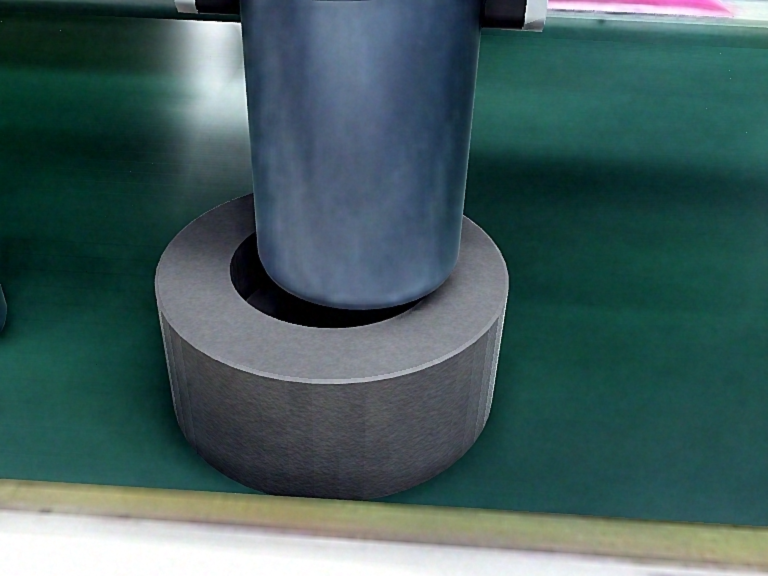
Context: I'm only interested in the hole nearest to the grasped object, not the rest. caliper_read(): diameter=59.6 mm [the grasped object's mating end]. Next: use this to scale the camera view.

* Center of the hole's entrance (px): (333, 264)
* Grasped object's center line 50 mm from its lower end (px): (360, 96)
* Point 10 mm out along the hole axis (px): (333, 236)
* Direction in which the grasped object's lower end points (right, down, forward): [-0.03, 0.81, 0.59]
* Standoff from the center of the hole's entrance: 4.4 mm
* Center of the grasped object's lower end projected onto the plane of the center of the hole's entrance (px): (358, 266)

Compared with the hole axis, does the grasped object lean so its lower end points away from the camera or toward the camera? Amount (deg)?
Away, 0.2°

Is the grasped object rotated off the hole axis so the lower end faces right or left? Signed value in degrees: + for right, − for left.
+0.1

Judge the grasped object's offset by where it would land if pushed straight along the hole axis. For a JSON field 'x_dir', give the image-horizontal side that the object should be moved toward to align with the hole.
left

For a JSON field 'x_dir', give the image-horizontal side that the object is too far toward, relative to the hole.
right

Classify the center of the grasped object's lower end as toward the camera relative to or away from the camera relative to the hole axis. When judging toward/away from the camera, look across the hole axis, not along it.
Toward

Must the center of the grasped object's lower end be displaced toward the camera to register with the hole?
No
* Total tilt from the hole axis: 0.2°
